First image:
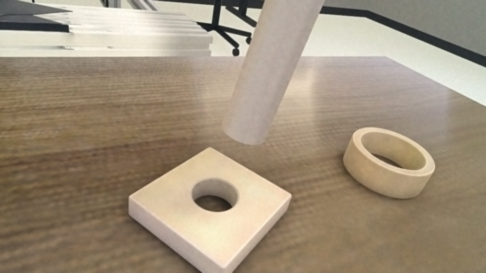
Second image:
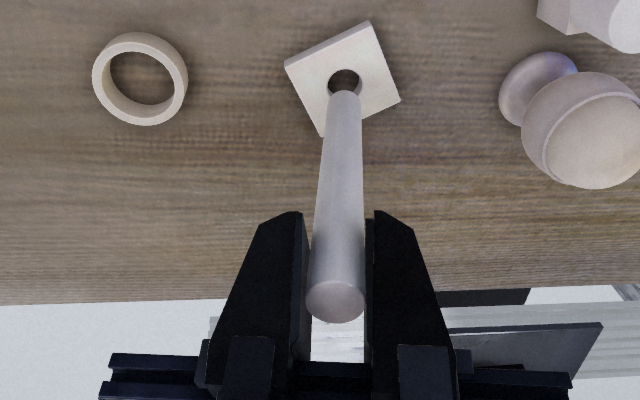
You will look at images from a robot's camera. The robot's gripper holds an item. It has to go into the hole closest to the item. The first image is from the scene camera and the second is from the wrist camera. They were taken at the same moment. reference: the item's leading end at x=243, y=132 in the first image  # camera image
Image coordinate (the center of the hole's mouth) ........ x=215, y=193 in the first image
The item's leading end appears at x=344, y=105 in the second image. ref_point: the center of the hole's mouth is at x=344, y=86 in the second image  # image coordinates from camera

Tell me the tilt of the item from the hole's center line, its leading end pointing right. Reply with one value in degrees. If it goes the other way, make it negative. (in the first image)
-8

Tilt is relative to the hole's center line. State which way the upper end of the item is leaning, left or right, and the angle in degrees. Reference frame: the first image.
Right, 8 degrees

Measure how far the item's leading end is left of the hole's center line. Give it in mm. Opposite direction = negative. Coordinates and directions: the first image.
-5.3

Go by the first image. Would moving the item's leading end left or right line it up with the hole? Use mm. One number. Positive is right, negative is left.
-5.3

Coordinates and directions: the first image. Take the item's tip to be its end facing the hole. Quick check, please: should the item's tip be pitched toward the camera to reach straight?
No

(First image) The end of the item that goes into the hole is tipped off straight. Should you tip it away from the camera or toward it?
away

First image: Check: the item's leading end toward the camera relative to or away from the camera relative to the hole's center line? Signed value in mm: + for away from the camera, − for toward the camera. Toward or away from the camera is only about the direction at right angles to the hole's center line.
-0.2

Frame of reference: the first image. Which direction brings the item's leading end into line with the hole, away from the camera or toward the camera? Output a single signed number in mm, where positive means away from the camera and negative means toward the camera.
0.2

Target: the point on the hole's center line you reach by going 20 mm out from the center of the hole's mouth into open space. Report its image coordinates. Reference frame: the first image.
x=223, y=151

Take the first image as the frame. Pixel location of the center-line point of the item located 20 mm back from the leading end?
x=264, y=76

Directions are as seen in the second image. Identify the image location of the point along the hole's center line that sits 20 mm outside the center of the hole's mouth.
x=350, y=103

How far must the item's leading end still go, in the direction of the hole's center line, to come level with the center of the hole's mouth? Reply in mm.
29.0 mm

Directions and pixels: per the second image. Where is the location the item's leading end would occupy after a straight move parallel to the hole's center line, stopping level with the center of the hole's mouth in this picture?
x=336, y=80

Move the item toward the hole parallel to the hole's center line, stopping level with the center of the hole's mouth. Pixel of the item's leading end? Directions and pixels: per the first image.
x=228, y=197
